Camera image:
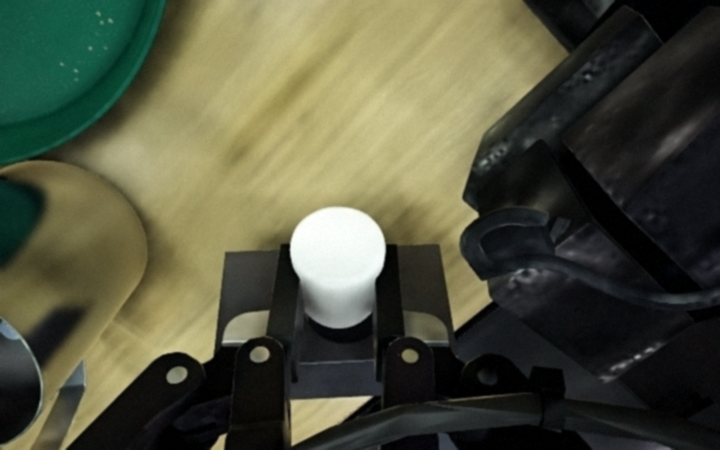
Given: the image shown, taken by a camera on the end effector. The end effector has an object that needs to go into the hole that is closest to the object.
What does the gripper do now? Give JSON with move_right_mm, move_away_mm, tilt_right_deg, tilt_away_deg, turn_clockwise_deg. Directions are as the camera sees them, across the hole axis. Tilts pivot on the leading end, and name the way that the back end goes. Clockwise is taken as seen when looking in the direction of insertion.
{"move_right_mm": 2.1, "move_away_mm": 1.7, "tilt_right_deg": 0, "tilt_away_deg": 0, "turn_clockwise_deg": 0}
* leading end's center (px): [339, 293]
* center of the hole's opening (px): [345, 303]
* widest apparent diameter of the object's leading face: 78 px
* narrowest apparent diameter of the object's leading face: 69 px
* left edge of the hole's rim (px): [303, 305]
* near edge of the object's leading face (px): [339, 330]
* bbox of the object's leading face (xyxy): [300, 260, 377, 330]
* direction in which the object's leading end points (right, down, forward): [-0.02, 0.57, 0.82]

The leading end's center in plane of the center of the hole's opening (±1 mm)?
no
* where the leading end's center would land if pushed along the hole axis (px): [339, 308]
